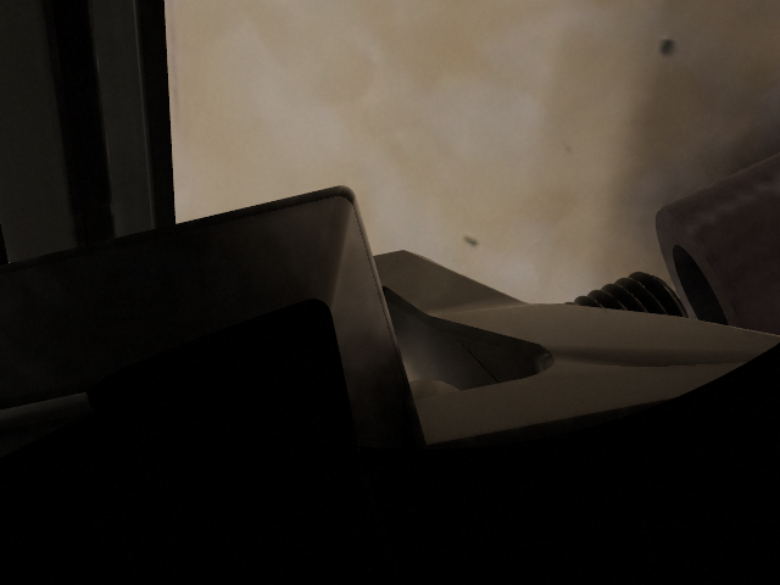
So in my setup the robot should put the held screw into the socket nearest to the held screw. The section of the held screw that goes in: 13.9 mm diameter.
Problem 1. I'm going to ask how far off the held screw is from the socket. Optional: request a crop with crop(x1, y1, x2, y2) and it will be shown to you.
crop(480, 170, 780, 470)
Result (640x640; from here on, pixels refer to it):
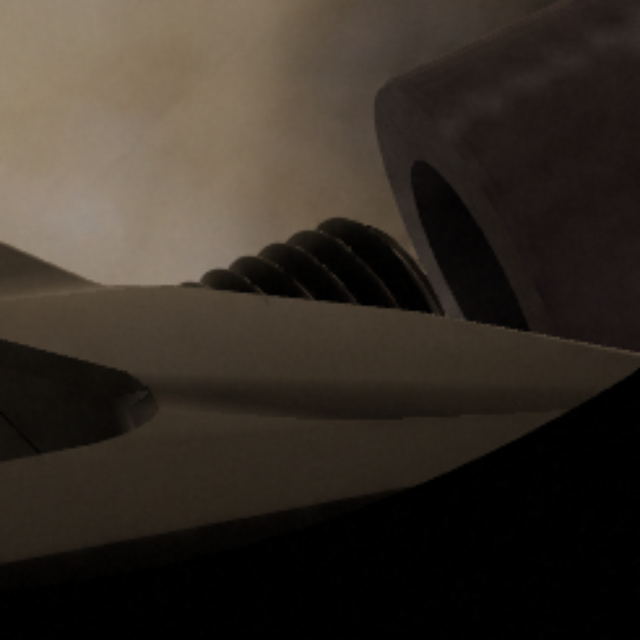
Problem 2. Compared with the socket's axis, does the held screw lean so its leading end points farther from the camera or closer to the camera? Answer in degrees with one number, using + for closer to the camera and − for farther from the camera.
-15
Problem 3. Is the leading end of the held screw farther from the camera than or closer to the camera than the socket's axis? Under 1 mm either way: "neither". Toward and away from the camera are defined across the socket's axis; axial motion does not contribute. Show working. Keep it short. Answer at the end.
Leading end at (400, 309), socket at (474, 280)
Gap along the axis ≈ 6.9 mm
Pushed straight in, it lands at (508, 262)
Its miss has a component of 38.1 px closer to the camera
Scale that way ≈ 3.54 px/mm
Offset = 38.1 / 3.54 = 10.8 mm
So: Closer
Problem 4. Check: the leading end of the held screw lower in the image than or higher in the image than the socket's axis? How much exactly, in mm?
Higher, 0.2 mm
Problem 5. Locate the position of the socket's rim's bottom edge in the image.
(536, 402)
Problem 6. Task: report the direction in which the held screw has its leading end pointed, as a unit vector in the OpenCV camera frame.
[0.91, -0.38, 0.15]
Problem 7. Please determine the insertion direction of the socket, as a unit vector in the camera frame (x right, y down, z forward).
[0.90, -0.42, -0.10]
